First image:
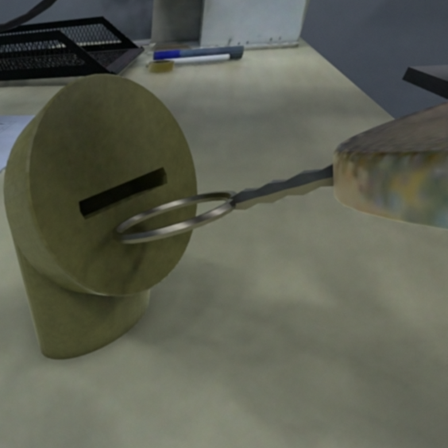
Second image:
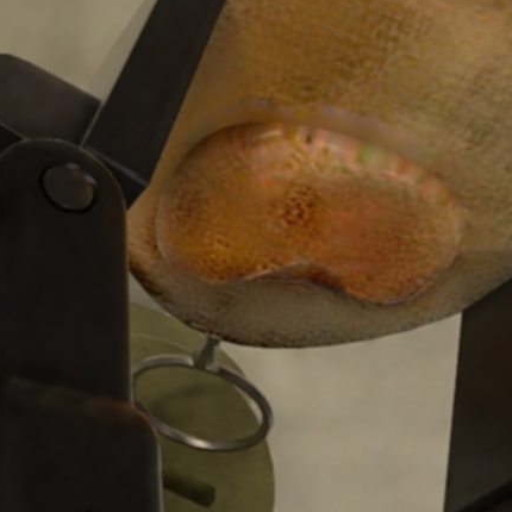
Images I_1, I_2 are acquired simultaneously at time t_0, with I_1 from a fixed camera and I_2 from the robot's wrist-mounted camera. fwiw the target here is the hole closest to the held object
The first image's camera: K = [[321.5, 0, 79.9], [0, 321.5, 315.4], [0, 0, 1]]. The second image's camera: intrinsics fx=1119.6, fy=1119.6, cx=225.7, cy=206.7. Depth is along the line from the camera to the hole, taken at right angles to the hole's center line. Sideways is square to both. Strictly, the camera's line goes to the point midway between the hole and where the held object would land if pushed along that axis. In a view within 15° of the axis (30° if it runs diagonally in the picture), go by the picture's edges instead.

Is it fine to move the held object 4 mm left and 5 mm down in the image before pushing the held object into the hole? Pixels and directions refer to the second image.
Not yet. Swing the held object's back end 3.0° left and 2.7° down in the image, pivoting on its leading end. Then make that move, and slide it straight in.
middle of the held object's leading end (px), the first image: (132, 220)
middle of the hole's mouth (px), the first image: (126, 191)
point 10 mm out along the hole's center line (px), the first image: (155, 181)
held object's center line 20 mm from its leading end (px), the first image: (198, 213)
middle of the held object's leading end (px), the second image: (168, 435)
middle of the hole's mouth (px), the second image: (142, 465)
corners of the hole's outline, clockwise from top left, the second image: (72, 420), (218, 489), (211, 510), (63, 441)
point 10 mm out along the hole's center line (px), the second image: (161, 445)
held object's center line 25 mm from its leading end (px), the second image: (228, 373)
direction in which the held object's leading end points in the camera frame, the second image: [-0.42, 0.54, 0.73]
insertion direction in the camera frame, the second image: [-0.37, 0.51, 0.77]
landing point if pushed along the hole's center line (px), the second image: (165, 438)
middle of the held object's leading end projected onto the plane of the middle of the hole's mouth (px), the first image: (127, 221)
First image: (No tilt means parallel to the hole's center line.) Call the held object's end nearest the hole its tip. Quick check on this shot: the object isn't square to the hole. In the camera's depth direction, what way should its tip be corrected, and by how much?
Toward the camera, 1.6°
